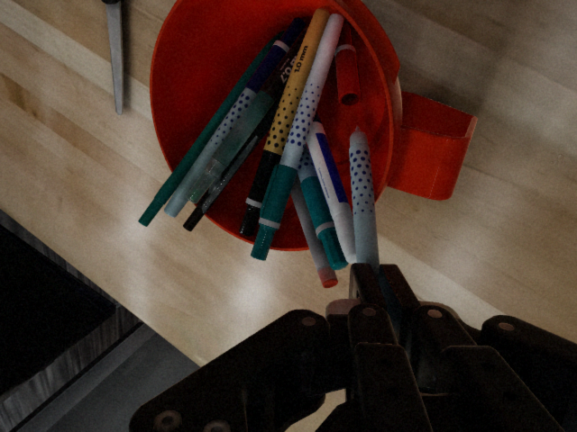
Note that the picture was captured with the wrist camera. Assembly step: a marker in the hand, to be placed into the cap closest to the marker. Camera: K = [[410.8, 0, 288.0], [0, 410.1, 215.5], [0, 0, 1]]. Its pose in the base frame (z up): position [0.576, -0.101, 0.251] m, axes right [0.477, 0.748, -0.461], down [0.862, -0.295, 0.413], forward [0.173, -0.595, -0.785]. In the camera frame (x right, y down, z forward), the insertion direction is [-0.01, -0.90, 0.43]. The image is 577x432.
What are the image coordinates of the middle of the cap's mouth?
(350, 99)
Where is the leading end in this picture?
(357, 126)
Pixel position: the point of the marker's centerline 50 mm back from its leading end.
(364, 211)
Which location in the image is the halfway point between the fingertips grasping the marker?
(371, 284)
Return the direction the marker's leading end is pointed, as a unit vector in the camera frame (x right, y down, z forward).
[0.02, -0.88, 0.48]
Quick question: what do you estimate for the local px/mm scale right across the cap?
2.0
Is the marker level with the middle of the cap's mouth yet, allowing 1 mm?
no
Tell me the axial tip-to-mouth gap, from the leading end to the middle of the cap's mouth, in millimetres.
15.5 mm
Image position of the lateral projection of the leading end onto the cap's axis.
(352, 123)
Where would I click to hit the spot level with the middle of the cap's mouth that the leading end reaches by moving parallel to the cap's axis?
(354, 102)
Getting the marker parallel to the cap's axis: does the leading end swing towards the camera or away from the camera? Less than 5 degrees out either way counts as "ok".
ok
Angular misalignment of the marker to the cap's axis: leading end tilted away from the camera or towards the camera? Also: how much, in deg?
away, 4 degrees
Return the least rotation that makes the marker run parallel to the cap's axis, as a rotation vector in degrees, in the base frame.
[0, 4, 0]
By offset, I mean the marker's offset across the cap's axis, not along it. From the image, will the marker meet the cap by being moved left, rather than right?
Yes
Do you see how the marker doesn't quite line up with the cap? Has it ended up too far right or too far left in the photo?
It's ended up too far right.
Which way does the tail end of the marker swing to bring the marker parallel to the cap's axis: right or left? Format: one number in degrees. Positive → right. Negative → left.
1
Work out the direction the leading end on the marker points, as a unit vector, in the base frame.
[-0.66, -0.01, -0.75]
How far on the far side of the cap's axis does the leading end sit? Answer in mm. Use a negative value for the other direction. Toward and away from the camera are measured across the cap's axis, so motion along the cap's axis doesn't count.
2.6
